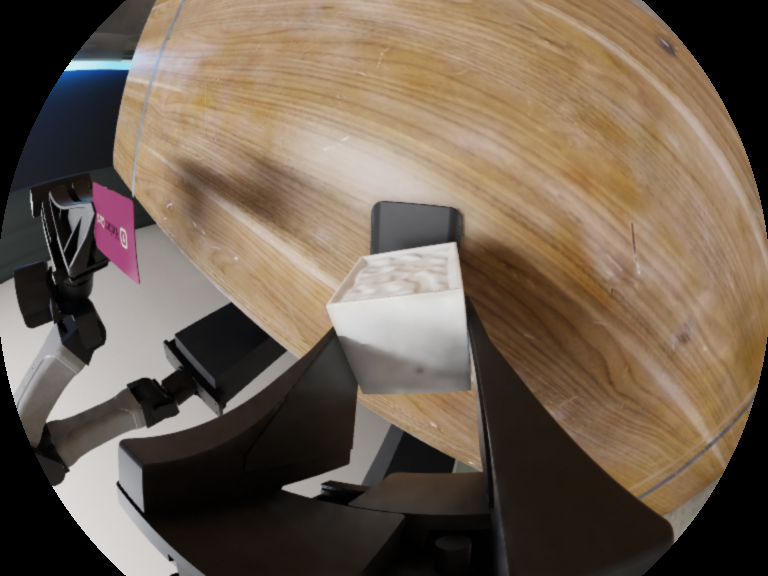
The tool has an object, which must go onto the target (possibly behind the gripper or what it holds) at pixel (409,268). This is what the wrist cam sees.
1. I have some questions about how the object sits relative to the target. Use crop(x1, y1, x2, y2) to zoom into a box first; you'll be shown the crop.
crop(300, 140, 590, 430)
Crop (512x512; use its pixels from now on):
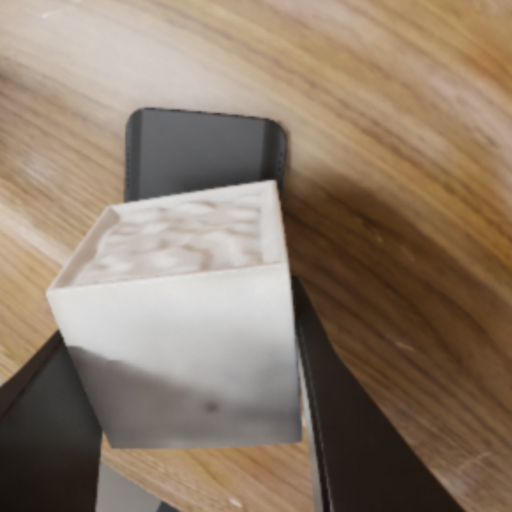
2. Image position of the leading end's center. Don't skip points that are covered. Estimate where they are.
(205, 268)
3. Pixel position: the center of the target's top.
(194, 227)
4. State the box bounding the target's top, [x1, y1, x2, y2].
[131, 107, 270, 338]
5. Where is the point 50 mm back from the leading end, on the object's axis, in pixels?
(185, 369)
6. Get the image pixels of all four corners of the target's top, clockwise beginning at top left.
(137, 107), (270, 119), (243, 338), (131, 313)
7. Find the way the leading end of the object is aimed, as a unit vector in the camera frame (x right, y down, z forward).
[0.20, -0.47, 0.86]
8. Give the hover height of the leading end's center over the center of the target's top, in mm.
34.2 mm
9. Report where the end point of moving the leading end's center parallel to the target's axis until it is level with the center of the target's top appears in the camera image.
(226, 236)
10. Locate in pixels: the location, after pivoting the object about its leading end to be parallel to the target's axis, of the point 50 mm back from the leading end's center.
(151, 346)
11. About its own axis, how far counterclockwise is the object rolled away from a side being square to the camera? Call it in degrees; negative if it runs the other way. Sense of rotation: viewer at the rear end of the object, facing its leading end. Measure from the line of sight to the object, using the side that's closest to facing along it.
19.9
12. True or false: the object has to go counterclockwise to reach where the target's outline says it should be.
False.
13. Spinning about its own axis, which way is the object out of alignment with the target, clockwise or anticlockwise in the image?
It's out anticlockwise.
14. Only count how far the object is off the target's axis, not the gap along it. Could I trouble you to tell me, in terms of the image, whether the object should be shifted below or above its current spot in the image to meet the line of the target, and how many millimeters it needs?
Above, 2.1 mm
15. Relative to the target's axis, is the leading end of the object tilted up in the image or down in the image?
up
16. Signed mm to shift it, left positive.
13.4 mm
